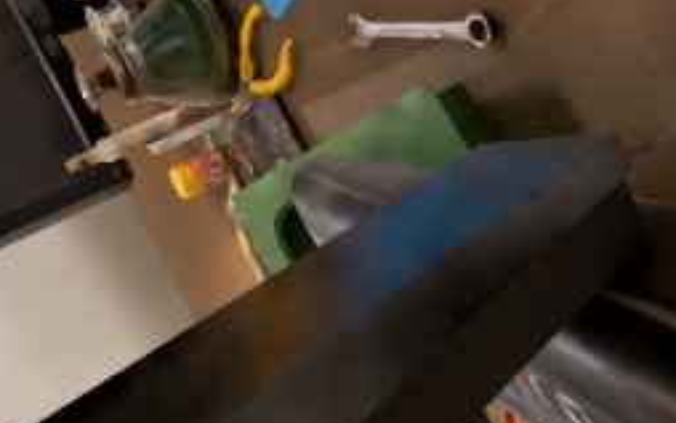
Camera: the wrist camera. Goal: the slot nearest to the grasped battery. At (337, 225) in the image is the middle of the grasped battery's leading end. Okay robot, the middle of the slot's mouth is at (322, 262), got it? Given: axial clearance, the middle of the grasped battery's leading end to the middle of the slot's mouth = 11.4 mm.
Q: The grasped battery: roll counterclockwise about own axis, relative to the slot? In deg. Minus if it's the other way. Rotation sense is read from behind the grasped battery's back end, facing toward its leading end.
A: -0.2

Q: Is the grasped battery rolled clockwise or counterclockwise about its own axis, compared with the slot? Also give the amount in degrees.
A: Clockwise, 0.2°

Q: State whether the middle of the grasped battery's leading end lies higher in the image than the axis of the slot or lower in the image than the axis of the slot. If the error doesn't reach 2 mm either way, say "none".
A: Higher

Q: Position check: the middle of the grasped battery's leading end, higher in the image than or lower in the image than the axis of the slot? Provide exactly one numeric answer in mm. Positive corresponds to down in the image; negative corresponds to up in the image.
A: -12.1

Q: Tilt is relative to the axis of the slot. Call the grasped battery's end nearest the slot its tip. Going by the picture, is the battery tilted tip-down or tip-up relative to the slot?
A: tip-up

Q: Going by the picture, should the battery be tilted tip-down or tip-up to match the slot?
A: tip-down

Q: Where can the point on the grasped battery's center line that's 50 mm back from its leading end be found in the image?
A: (396, 253)

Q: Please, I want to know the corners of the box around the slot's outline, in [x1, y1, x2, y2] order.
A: [274, 192, 382, 333]

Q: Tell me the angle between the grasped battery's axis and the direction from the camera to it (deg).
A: 19.0°

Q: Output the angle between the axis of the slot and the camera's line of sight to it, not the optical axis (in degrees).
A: 2.6°

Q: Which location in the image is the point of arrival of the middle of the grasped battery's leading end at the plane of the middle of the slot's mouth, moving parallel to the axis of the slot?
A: (337, 226)
